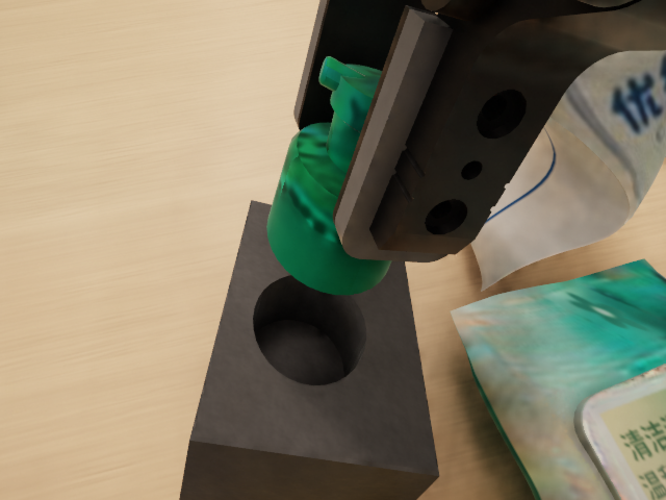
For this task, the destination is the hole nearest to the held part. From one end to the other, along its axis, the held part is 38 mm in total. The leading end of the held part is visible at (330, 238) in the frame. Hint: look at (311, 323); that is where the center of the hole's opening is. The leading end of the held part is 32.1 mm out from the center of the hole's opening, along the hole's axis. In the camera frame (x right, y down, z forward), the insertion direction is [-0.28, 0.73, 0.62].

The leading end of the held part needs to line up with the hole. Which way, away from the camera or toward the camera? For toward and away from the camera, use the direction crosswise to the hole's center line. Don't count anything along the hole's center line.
away
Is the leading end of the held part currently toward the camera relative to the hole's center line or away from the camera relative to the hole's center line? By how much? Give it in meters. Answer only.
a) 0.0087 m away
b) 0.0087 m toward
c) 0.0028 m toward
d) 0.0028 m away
c
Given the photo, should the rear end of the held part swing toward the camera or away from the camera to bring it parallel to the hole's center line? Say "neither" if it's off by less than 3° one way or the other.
neither
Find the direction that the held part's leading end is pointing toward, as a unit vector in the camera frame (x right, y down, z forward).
[-0.27, 0.73, 0.62]
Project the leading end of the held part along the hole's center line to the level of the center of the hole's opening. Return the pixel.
(298, 327)
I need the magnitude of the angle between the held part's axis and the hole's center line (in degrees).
0°
